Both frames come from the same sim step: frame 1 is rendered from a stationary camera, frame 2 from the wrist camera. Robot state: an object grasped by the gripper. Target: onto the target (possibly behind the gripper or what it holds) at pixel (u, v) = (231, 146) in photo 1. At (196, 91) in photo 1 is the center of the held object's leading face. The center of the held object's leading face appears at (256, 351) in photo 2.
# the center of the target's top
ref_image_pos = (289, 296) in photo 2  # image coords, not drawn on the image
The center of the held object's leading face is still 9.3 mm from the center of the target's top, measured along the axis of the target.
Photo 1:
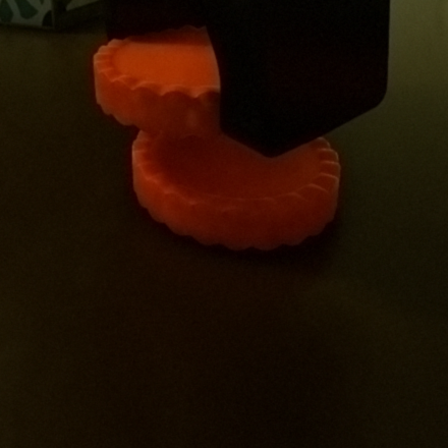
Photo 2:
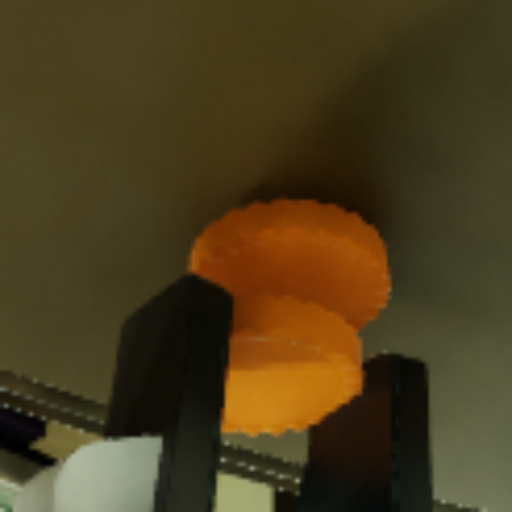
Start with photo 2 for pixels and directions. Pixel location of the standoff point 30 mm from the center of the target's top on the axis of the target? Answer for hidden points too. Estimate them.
(295, 466)

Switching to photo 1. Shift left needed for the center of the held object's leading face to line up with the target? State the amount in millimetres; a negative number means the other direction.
-6

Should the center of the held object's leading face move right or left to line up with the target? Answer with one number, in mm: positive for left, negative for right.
-6

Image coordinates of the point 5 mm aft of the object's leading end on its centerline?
(196, 61)

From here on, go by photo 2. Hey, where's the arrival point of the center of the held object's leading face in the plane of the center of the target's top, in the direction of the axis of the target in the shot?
(256, 302)

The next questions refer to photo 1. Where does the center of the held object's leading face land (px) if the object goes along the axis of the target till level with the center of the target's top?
(196, 144)

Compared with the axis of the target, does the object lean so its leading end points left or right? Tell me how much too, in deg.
1° right

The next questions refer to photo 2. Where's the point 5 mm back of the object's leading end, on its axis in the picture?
(256, 379)

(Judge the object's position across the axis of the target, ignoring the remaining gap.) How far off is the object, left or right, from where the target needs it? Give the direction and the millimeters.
5 mm left

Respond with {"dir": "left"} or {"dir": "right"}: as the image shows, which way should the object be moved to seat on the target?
{"dir": "right"}

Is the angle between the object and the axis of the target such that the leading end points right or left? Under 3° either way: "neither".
neither

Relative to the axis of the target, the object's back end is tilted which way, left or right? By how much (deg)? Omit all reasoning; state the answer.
0°
